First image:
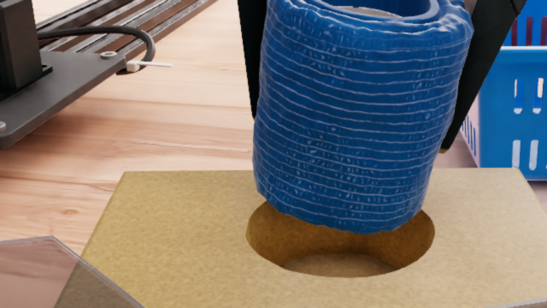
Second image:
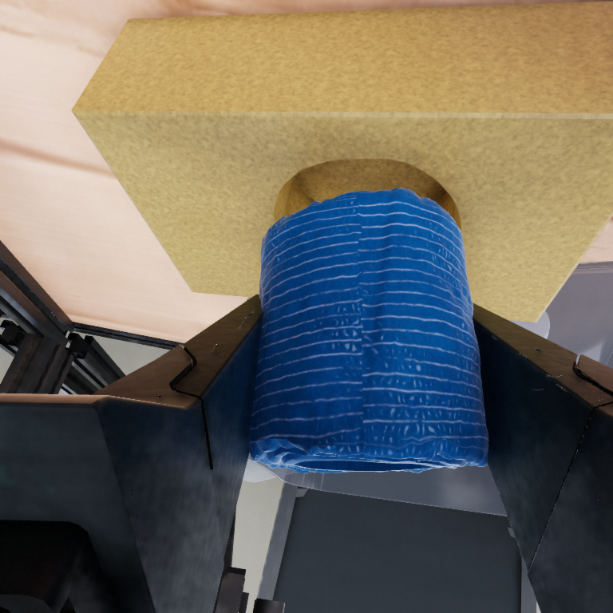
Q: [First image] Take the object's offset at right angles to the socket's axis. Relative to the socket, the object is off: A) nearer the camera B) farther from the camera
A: B
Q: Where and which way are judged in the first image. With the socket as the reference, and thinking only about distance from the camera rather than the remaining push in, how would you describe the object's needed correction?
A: Closer to the camera
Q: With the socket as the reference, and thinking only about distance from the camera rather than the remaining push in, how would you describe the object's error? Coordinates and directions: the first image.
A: Further from the camera than the target
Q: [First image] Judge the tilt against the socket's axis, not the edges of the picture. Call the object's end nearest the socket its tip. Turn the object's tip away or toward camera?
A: toward
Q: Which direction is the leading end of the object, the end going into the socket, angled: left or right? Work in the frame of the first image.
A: left
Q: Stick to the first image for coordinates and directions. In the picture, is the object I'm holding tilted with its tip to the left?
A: Yes
